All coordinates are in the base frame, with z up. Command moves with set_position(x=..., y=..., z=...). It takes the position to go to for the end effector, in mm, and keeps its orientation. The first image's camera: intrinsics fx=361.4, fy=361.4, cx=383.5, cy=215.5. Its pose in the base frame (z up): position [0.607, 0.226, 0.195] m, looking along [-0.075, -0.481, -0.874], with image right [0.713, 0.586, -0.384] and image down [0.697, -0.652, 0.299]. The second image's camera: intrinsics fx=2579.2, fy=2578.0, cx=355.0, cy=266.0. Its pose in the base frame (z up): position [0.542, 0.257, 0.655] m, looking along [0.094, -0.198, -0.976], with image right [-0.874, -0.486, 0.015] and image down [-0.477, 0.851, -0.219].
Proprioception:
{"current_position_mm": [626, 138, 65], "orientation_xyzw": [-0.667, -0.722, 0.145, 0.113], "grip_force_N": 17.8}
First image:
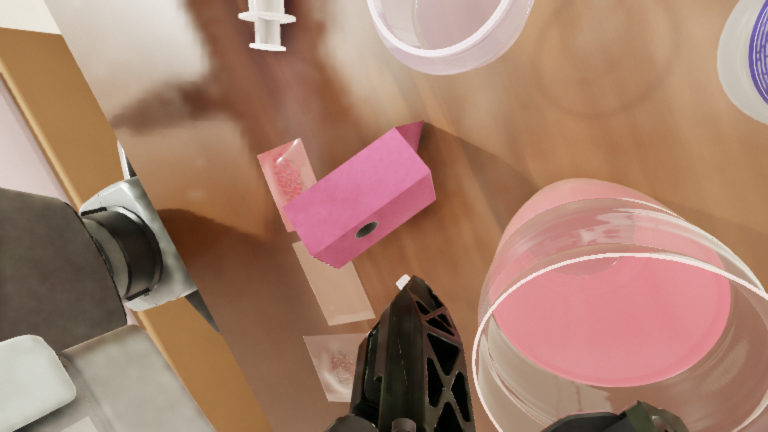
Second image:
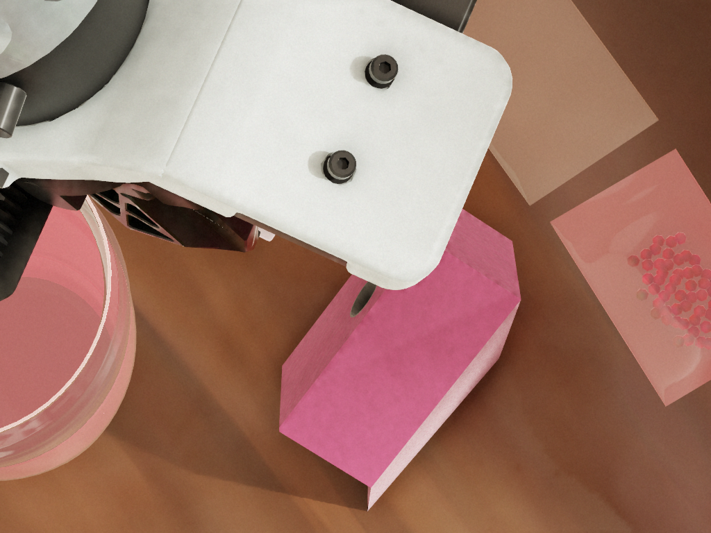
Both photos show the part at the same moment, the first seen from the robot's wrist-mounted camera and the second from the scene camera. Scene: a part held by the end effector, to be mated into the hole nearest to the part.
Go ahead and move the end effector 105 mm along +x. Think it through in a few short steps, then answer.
Now at [626, 138, 65]
Move by [105, 0, 0]
x: 626 + 105 = 731
y: 138 + 0 = 138
z: 65 + 0 = 65
=> set_position(x=731, y=138, z=65)
